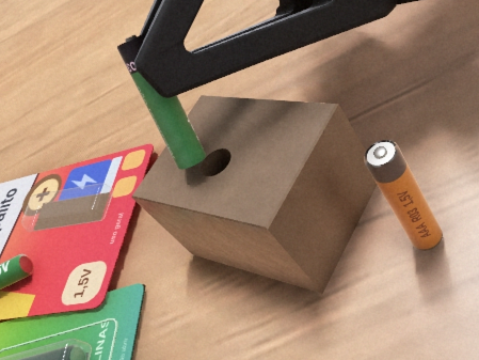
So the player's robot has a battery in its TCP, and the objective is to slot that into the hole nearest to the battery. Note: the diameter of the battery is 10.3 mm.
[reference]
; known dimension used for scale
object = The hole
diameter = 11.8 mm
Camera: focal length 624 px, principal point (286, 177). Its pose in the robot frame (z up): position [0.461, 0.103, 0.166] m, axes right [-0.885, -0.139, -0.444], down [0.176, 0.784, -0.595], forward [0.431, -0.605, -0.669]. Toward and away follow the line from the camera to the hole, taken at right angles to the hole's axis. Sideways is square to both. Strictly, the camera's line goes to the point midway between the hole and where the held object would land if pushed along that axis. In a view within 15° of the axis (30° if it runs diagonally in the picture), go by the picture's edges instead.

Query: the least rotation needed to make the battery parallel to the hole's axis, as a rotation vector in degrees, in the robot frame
[-26, -3, 0]
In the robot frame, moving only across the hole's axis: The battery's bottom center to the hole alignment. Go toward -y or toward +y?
-y
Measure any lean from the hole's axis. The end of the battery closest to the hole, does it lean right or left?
It leans left.
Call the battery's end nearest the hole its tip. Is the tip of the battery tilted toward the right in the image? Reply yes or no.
no
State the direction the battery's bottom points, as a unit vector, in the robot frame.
[-0.06, 0.44, -0.90]
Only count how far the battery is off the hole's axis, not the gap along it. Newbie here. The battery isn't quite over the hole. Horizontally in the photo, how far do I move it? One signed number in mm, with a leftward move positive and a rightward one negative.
-5.8 mm
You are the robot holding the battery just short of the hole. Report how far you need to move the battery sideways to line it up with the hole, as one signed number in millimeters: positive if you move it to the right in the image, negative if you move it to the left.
+5.8 mm
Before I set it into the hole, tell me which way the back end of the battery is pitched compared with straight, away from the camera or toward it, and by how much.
Away from the camera by 22°
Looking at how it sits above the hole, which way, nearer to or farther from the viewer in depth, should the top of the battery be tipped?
Toward the viewer
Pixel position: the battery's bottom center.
(192, 162)
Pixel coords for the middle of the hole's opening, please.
(215, 162)
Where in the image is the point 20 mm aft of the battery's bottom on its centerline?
(165, 108)
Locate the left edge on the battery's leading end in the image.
(178, 169)
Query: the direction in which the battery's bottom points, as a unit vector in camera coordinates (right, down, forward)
[0.39, 0.87, 0.31]
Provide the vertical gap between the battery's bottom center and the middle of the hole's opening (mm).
4.7
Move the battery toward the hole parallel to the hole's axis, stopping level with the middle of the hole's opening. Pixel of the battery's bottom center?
(200, 171)
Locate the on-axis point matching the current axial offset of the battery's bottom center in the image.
(208, 153)
